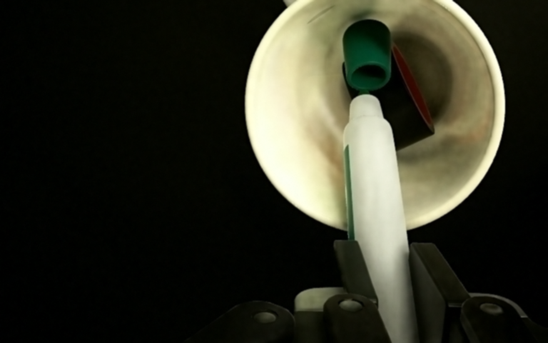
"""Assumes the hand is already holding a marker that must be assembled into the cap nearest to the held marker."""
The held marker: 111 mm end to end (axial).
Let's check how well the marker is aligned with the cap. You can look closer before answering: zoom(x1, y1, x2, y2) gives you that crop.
zoom(260, 30, 440, 210)
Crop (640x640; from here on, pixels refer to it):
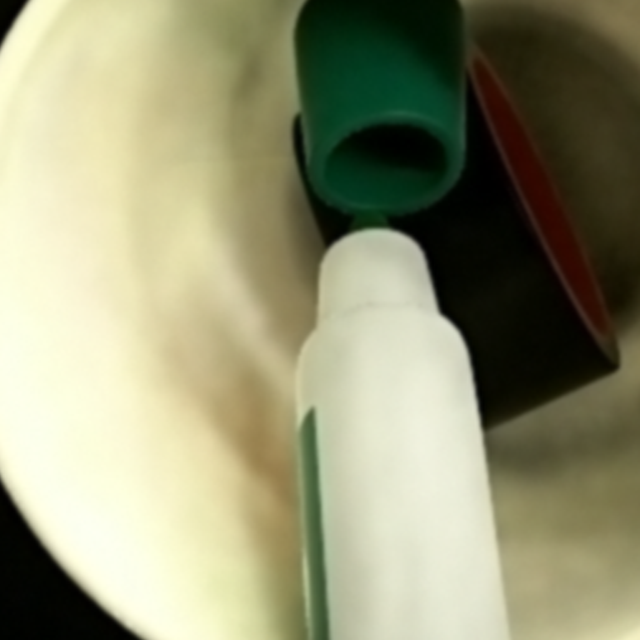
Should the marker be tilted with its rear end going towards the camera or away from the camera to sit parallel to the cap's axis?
away
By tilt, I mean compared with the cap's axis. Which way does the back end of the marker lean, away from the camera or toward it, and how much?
Toward the camera, 5.1 degrees.
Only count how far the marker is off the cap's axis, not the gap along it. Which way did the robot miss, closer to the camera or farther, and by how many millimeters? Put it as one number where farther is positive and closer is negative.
+4 mm
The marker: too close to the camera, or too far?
Too far
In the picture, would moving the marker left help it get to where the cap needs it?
No
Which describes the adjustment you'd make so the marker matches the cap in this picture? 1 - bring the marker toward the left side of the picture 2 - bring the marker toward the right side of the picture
2
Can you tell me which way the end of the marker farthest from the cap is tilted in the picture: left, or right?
Right
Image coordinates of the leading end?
x=368, y=220
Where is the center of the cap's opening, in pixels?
x=385, y=168
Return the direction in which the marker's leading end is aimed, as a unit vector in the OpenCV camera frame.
[0.04, -0.76, 0.64]
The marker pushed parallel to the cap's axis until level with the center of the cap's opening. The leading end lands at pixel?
x=368, y=194
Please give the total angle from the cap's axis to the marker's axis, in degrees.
6.1°
